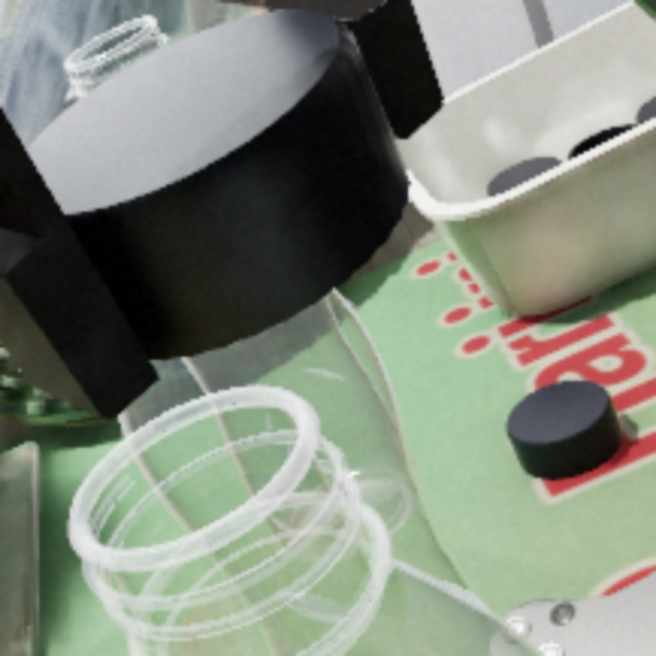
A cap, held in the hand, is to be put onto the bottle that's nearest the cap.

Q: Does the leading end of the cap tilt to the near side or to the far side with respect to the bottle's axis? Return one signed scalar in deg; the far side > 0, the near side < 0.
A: +5.4
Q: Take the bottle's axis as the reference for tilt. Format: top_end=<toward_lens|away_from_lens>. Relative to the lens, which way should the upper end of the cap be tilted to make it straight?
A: top_end=away_from_lens
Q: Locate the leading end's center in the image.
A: (239, 244)
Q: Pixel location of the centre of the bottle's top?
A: (186, 465)
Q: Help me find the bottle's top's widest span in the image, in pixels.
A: 276 px
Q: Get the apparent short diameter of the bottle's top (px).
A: 131 px
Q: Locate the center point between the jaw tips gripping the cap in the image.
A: (242, 225)
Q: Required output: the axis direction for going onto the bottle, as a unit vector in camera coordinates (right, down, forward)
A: [0.43, 0.78, 0.46]
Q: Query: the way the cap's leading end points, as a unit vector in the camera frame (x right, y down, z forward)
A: [0.42, 0.73, 0.54]
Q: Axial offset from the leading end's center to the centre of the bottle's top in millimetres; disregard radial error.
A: 22.2 mm
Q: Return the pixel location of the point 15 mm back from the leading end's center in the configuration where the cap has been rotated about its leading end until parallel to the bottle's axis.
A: (180, 125)
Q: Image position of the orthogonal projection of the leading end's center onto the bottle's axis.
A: (99, 316)
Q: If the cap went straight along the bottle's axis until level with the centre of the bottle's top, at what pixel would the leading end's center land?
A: (317, 399)
